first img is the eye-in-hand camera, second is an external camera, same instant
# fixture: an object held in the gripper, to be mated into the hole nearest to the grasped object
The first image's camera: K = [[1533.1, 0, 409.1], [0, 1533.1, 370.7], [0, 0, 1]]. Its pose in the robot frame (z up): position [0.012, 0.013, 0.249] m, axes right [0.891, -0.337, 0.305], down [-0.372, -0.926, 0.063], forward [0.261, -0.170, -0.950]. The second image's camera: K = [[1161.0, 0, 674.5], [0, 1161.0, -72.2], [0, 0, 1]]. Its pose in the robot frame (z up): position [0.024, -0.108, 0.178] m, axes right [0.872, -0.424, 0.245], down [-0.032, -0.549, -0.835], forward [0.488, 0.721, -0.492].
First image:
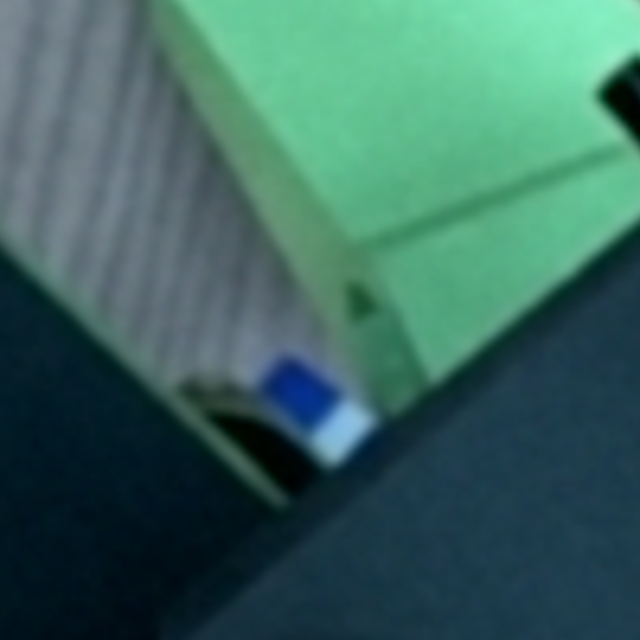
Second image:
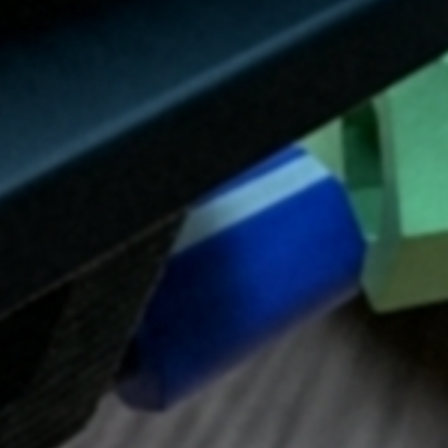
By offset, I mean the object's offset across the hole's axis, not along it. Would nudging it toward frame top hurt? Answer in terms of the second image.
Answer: No
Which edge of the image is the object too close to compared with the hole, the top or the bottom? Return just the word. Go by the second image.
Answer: bottom
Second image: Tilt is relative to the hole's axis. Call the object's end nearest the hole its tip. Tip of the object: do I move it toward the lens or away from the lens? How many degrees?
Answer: Toward the lens, 18.7°
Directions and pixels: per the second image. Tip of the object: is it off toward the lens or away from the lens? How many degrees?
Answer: Away from the lens, 18.7°
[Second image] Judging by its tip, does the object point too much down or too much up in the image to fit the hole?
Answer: up
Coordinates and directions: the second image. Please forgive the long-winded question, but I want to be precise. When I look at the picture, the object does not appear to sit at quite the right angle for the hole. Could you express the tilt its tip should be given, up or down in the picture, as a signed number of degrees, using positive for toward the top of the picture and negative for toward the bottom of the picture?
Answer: -18.0°
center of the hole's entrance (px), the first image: x=382, y=356
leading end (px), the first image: x=340, y=403
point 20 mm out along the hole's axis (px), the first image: x=217, y=424
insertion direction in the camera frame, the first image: [0.89, -0.37, 0.26]
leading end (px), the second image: x=314, y=220
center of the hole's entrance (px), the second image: x=361, y=157
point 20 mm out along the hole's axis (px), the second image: x=165, y=182
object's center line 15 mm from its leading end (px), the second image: x=187, y=289
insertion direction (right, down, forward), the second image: [0.87, -0.03, 0.49]
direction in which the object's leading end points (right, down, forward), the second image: [0.60, -0.26, 0.76]
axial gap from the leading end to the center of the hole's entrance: 0.0054 m
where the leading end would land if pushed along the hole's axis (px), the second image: x=364, y=212
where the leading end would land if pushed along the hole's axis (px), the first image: x=382, y=386
